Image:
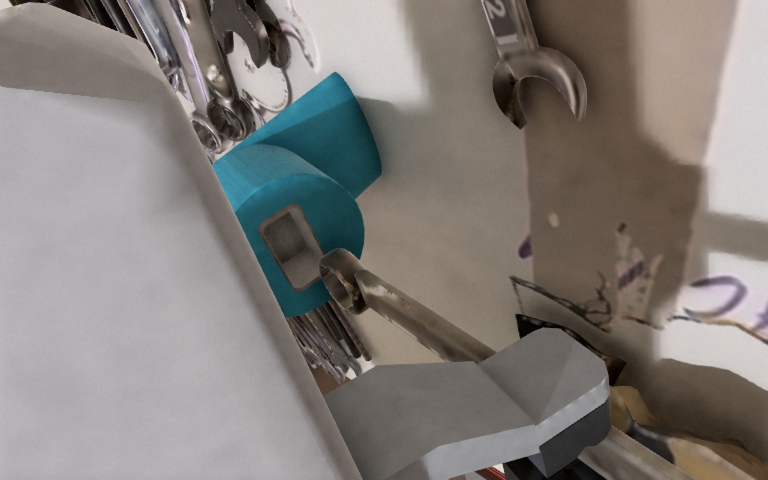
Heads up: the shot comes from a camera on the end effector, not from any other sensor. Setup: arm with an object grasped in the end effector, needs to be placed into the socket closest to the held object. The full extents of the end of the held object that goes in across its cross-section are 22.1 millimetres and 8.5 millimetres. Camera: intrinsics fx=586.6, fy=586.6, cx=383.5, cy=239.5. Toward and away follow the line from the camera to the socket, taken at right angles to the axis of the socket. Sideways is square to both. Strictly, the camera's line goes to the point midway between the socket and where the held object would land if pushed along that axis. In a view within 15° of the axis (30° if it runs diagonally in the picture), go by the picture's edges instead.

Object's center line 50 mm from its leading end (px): [423, 330]
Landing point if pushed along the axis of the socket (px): [326, 267]
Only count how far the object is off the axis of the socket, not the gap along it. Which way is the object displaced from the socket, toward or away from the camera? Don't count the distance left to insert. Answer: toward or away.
away
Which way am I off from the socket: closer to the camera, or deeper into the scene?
Deeper into the scene.
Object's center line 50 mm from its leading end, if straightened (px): [409, 348]
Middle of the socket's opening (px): [296, 249]
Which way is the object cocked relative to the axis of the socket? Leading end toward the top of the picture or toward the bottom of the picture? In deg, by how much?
Down, 7°
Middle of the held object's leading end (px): [329, 270]
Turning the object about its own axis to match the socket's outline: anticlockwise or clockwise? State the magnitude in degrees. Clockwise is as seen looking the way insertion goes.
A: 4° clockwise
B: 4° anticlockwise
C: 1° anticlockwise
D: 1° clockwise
B
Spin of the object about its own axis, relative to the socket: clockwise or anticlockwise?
Clockwise
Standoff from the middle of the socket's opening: 2.3 mm
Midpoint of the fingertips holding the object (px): [597, 417]
